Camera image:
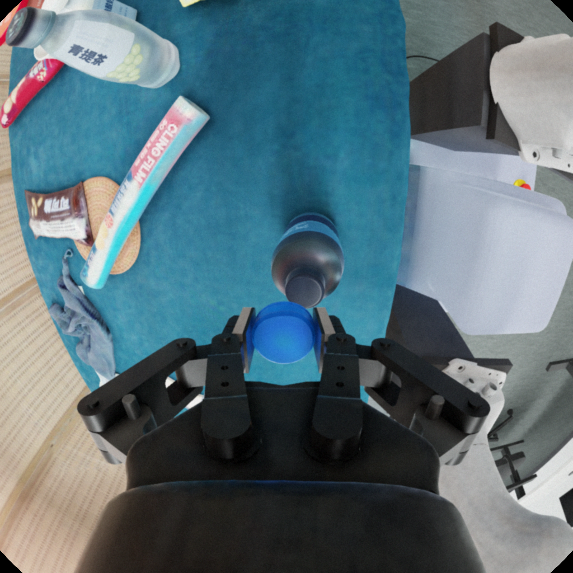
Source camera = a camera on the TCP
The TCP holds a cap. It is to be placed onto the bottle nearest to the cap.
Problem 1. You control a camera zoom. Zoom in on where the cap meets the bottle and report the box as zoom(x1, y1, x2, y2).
zoom(240, 240, 370, 370)
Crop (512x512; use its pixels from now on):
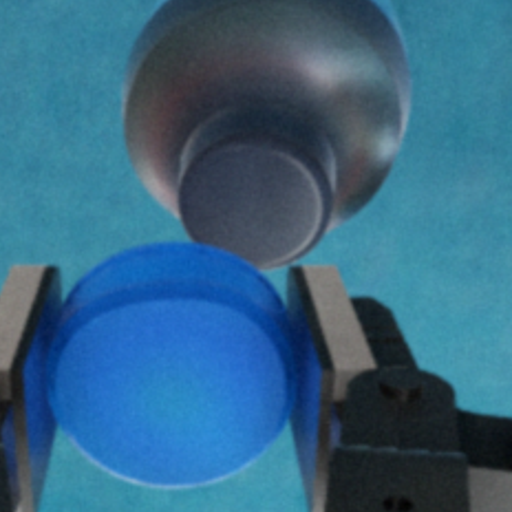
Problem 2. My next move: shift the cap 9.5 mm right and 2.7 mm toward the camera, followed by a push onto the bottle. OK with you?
No. Swing the cap's tail end 6° left and 10° away from the camera, pivoting on its leading end. Then make that move, and slide it straight on.
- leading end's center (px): (173, 343)
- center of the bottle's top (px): (254, 209)
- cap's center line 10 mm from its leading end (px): (173, 376)
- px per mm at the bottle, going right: 5.7
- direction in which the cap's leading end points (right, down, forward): [-0.01, -0.31, 0.95]
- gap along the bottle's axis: 38.9 mm
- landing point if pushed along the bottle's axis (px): (199, 214)
